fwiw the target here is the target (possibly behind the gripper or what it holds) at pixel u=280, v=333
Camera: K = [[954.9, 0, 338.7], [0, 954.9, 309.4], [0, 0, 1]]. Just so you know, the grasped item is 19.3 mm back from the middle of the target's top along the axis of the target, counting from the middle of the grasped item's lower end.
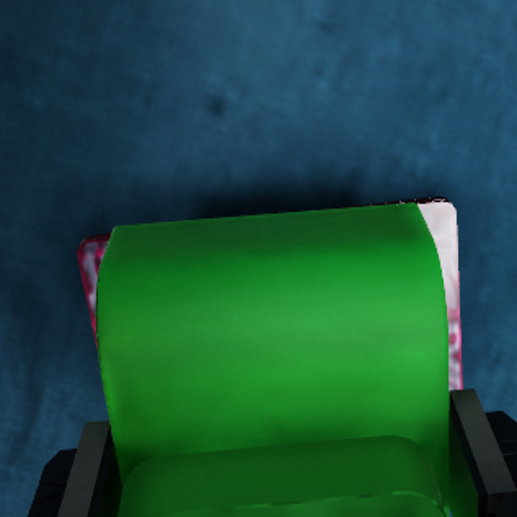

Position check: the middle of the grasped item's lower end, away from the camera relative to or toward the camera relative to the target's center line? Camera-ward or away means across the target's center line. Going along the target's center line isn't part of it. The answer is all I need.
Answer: Toward
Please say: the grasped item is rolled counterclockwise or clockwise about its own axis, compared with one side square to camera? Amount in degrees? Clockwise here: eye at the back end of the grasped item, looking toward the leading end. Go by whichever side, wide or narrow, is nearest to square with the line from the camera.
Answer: Counterclockwise, 2 degrees
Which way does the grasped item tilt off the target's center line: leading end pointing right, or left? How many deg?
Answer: 0 degrees
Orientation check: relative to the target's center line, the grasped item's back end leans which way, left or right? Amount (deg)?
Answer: 0 degrees
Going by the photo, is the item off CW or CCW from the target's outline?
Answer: It's off 2° CW.
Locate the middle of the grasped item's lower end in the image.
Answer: [278, 344]
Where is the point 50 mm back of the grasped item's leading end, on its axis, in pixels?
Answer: [285, 477]
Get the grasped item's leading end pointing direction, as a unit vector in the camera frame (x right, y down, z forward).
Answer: [-0.08, -0.43, 0.90]
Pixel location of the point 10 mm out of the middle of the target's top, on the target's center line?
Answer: [282, 352]
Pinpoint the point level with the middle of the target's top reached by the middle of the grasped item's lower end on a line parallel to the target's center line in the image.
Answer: [276, 308]
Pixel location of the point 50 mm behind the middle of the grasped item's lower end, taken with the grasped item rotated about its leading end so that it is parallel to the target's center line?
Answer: [287, 473]
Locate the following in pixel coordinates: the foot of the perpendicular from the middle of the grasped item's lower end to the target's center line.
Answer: [283, 371]
